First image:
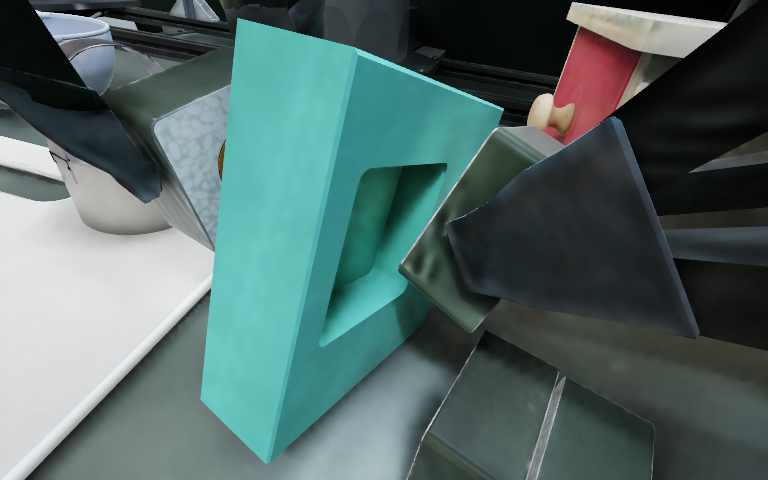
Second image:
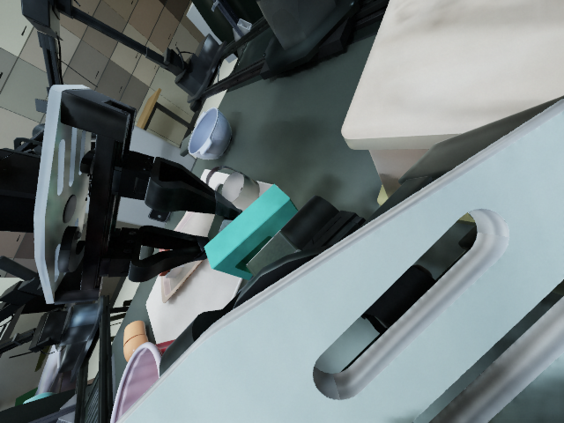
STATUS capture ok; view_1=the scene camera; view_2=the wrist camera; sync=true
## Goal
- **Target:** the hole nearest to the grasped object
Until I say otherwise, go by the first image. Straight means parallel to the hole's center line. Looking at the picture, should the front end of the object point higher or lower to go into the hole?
lower
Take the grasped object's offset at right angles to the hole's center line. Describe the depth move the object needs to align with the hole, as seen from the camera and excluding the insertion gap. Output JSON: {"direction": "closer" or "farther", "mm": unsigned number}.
{"direction": "closer", "mm": 8}
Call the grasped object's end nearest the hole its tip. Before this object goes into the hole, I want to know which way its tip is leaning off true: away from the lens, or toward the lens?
Toward the lens
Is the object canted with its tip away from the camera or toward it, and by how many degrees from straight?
Tip toward the camera, 7.5°
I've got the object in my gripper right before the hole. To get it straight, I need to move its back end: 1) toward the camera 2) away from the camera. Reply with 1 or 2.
1
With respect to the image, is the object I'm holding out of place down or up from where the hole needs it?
up
